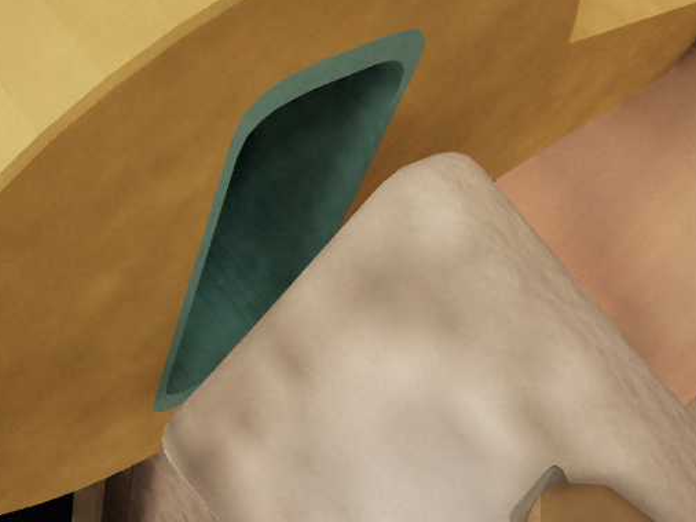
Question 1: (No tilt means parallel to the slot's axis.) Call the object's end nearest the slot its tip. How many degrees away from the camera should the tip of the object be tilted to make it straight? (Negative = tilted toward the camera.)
7°

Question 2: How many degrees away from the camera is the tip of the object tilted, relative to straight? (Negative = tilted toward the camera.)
-7°

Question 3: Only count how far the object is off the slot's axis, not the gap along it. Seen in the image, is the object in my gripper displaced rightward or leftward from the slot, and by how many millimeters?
Leftward, 1.8 mm

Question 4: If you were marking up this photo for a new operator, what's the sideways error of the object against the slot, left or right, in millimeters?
Left, 1.8 mm

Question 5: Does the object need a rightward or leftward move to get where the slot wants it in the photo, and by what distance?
Rightward, 1.8 mm

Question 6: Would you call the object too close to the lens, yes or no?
No

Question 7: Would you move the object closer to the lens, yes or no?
Yes
